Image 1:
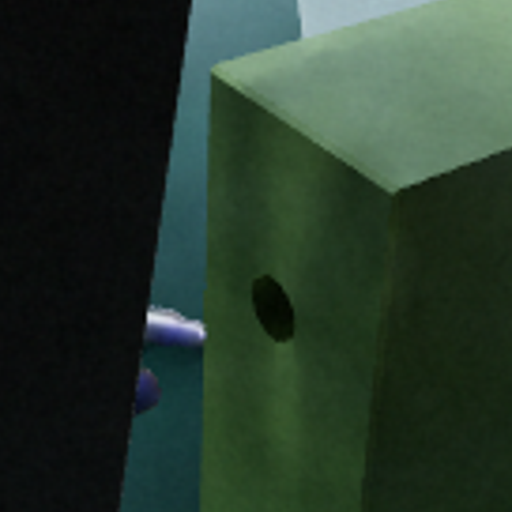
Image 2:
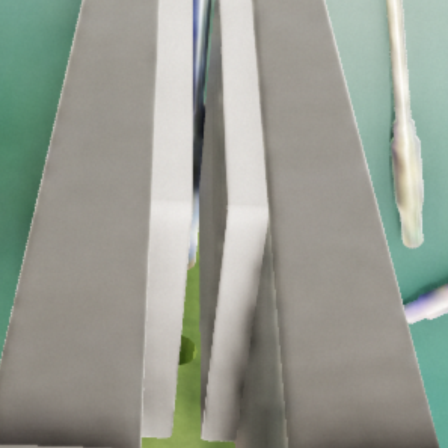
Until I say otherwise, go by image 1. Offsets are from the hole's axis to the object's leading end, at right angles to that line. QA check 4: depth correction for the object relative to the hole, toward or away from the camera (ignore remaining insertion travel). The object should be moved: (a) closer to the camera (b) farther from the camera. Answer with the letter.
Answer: a
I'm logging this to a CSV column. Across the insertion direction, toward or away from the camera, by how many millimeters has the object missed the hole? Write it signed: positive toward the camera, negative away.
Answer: -0.9
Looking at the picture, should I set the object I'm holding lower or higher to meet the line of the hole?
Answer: higher
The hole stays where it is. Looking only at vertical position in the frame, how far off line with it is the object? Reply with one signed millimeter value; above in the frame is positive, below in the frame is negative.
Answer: -1.8 mm
